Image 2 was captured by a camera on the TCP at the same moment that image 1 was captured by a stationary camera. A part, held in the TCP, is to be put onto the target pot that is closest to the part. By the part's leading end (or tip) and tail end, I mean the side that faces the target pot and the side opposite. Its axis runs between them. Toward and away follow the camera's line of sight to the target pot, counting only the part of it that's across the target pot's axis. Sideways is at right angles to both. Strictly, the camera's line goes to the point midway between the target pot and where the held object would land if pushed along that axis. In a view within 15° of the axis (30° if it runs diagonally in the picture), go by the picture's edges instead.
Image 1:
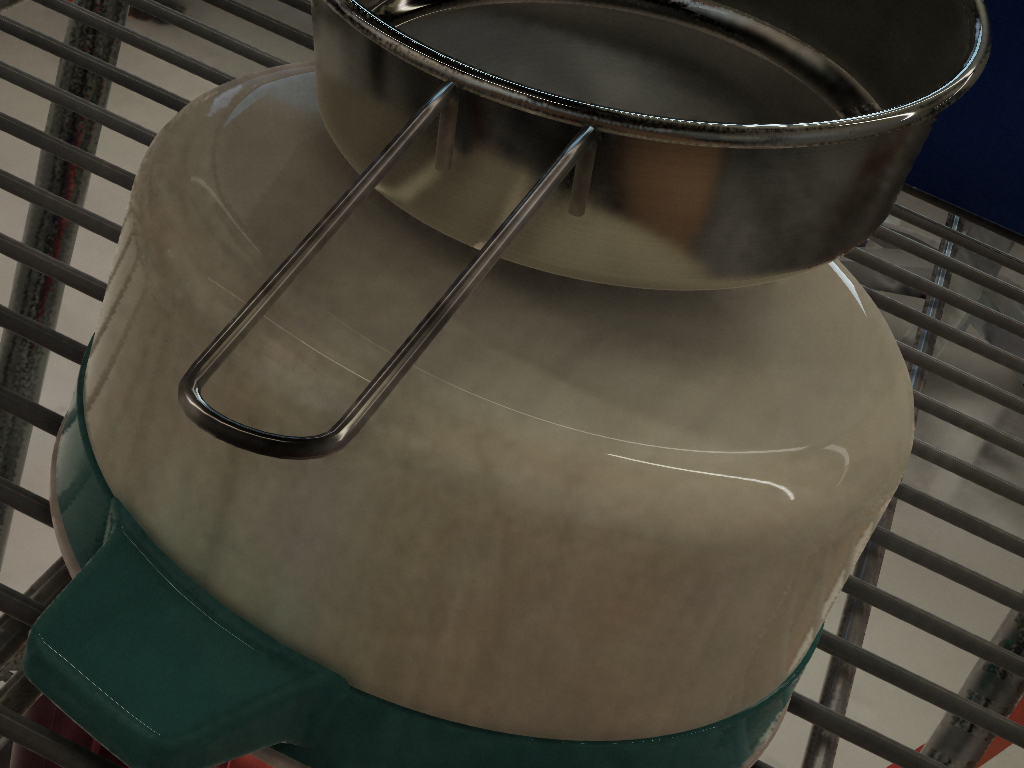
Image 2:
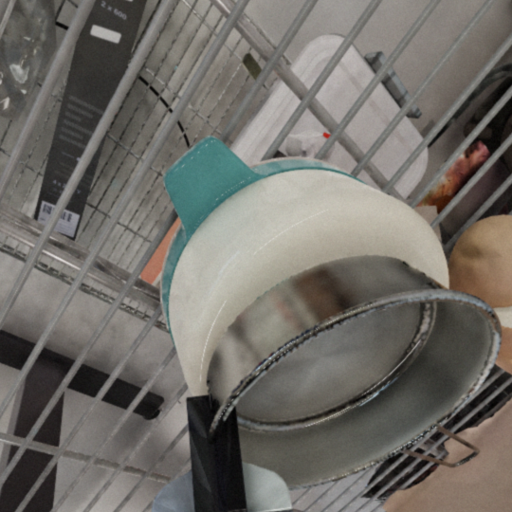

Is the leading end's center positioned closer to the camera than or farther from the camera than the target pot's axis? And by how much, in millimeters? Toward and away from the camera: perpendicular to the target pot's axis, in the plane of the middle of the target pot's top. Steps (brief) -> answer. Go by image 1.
Image 1: leading end at (607, 129), target pot at (558, 235)
Image 2: leading end at (319, 354), target pot at (328, 348)
Let g be the gap along the axis, d the offset away from image 1's camera, and s the offset to the right in image 1
s ≈ 0.9 mm
In image 1 it looks 17.5 mm out along the axis: 0.9 g + 0.44 d = 17.5
In image 2 it looks -0.5 mm out along the axis: 0.7 g - 0.67 d - 0.25 s = -0.5
Solving: g = 12.7 mm, d = 13.7 mm
Answer: Farther, 13.7 mm

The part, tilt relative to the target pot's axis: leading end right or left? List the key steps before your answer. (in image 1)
Leading end at (607, 129)
20 mm back along its center line: (632, 8)
If it were straight, that would be at (655, 8)
The difference has a component of 22.0 px left
At about 6.95 px/mm, that's 22.0 / 6.95 = 3.2 mm
Its tail end leans asin(3.2 / 20) = 9° that way, so its leading end points right
Answer: Right

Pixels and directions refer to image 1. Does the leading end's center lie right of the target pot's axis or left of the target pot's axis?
Right

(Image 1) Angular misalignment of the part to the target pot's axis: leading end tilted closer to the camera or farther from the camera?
Farther
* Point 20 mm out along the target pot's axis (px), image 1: (605, 117)
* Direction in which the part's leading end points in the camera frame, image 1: [-0.15, 0.78, 0.61]
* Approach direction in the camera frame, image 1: [-0.32, 0.80, 0.51]
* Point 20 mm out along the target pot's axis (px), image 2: (352, 377)
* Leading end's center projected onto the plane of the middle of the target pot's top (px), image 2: (305, 336)
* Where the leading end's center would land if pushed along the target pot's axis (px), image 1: (578, 201)
